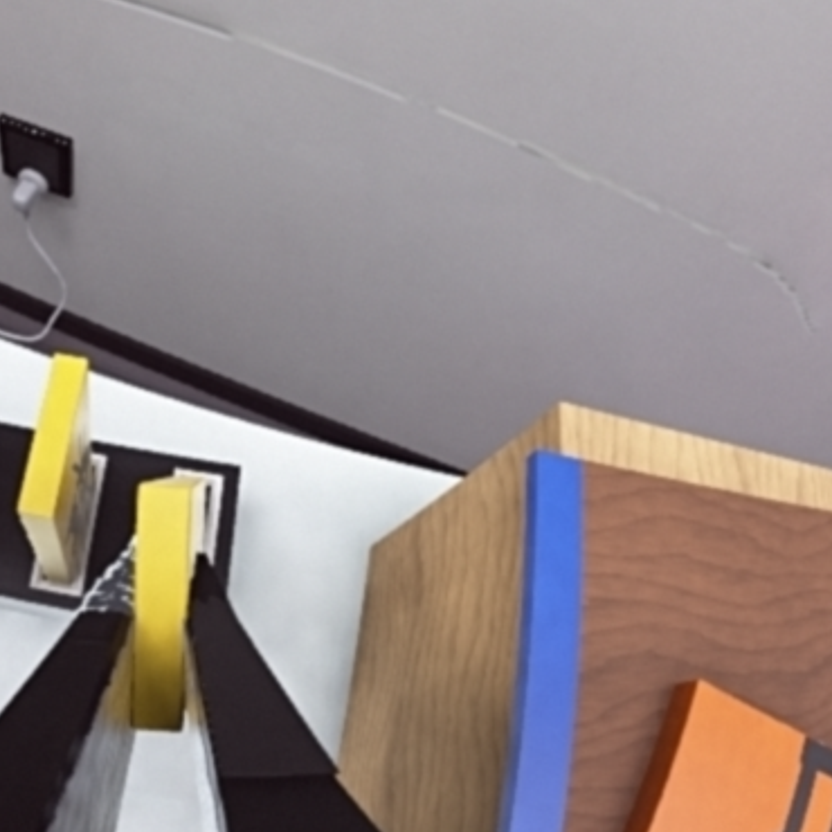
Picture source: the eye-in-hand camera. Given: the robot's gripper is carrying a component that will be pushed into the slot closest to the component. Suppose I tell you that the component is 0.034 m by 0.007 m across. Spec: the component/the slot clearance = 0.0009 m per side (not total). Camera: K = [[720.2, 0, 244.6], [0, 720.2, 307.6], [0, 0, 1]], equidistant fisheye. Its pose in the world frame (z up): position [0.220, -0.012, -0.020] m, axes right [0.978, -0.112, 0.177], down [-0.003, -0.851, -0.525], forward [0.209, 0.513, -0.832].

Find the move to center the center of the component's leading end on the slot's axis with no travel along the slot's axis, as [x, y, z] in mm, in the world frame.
[2.2, 3.7, 0.0]
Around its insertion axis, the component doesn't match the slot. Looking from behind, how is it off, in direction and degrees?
Counter-clockwise by 5°
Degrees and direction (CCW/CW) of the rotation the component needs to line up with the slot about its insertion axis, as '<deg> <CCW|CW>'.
5 CW
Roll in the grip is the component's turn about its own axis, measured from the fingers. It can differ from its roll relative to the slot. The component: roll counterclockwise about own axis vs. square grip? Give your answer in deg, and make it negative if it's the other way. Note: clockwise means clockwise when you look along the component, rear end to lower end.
-2
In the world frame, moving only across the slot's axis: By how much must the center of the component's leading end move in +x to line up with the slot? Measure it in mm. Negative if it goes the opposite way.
2
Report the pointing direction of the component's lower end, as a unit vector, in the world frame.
[0.17, 0.32, -0.93]
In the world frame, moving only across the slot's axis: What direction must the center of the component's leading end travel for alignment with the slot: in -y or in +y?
+y
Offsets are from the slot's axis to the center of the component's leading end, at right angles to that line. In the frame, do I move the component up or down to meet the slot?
up
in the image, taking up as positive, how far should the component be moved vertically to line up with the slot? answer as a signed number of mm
+4 mm
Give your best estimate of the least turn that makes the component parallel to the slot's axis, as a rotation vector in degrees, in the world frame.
[-19, 10, 0]
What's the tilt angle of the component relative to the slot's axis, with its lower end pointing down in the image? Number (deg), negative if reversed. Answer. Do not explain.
-20
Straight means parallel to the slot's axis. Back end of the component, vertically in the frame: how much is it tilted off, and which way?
20°, down
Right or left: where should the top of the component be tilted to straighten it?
right
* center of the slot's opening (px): [190, 541]
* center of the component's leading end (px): [189, 541]
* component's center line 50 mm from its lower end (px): [178, 568]
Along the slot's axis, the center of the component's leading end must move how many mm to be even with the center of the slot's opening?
Hard to tell from nearly end-on: about 0 to 20 mm. A side view would settle it.
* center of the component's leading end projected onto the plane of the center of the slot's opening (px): [183, 554]
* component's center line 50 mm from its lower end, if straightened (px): [217, 481]
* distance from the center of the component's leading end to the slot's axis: 4 mm
